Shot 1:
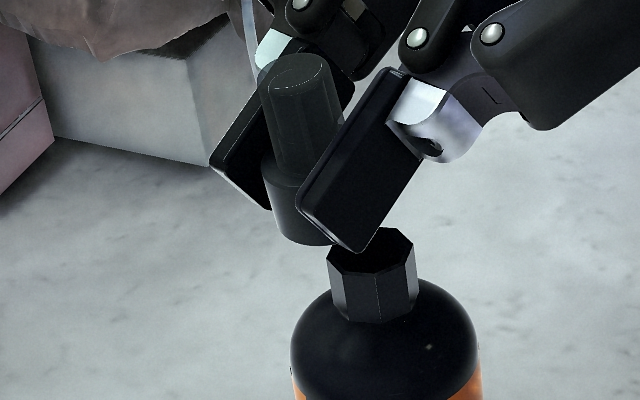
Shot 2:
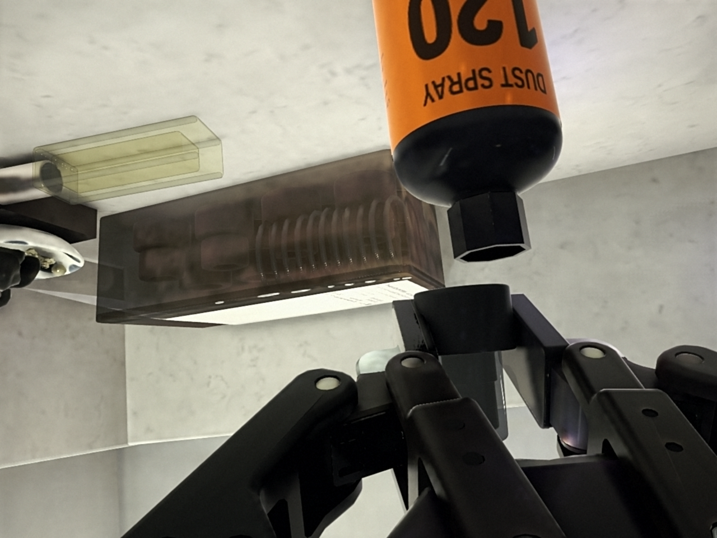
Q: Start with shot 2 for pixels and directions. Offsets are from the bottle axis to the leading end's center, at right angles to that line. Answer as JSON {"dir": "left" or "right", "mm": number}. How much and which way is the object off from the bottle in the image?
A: {"dir": "left", "mm": 9.8}

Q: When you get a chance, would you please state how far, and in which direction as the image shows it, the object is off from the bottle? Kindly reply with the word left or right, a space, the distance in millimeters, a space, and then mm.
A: left 9.8 mm

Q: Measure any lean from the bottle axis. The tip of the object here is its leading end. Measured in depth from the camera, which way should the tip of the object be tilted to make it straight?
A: Away from the camera

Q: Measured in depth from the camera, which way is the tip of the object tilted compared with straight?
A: Toward the camera

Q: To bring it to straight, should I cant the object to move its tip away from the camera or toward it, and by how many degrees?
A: Tip away from the camera, 4°

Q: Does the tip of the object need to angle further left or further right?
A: Further left
